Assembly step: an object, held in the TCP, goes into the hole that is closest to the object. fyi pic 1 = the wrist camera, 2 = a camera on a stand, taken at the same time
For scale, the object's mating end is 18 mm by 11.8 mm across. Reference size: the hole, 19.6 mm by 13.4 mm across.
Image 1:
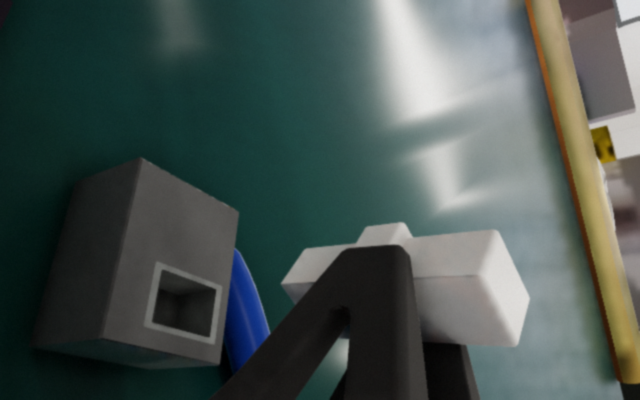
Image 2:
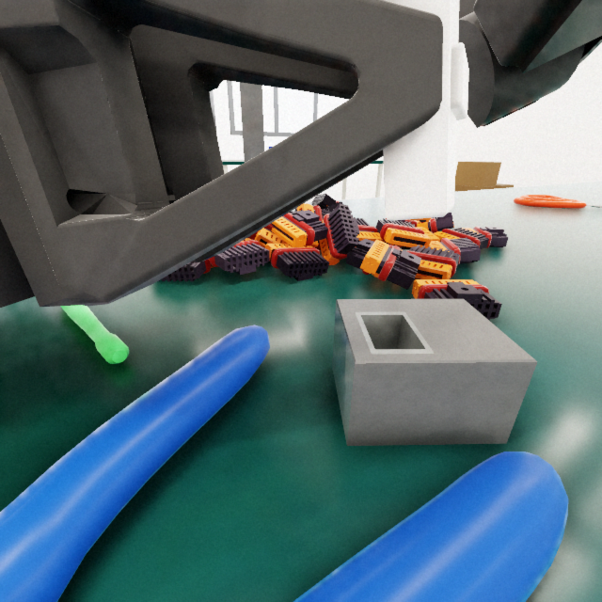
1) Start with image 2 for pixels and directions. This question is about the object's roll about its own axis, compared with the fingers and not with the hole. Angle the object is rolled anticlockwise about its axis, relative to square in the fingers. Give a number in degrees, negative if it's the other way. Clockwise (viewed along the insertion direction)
-16

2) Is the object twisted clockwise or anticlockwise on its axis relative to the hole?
clockwise

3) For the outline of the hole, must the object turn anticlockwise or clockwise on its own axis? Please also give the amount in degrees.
anticlockwise, 30 degrees

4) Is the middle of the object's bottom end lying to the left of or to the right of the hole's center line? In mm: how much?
right, 3.4 mm

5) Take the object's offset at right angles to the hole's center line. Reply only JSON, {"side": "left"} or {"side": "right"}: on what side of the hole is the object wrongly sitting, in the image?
{"side": "right"}

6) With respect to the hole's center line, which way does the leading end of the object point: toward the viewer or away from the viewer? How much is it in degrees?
toward, 4 degrees

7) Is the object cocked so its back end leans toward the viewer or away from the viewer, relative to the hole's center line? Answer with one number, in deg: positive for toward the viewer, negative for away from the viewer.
-4

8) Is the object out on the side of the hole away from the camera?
No

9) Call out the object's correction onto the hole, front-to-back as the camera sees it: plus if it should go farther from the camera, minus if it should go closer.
+6.4 mm

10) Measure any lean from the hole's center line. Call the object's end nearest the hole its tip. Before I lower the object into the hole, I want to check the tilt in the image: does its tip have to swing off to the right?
No

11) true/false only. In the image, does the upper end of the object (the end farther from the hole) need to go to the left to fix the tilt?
false
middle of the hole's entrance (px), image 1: (186, 304)
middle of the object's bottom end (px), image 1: (310, 293)
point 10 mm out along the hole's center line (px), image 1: (214, 300)
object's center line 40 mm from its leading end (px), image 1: (467, 289)
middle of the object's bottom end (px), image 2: (422, 214)
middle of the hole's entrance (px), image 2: (390, 330)
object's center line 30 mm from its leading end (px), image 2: (421, 57)
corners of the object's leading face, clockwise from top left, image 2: (385, 221), (403, 212), (454, 208), (446, 217)
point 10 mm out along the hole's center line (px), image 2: (394, 299)
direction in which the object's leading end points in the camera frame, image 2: [0.12, 0.94, 0.31]
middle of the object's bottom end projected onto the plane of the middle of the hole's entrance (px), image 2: (401, 343)
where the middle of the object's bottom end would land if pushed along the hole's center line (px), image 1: (206, 307)

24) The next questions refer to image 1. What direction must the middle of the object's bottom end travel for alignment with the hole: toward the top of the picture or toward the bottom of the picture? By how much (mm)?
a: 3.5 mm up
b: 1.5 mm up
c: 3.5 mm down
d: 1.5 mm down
b

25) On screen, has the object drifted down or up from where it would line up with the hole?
Down
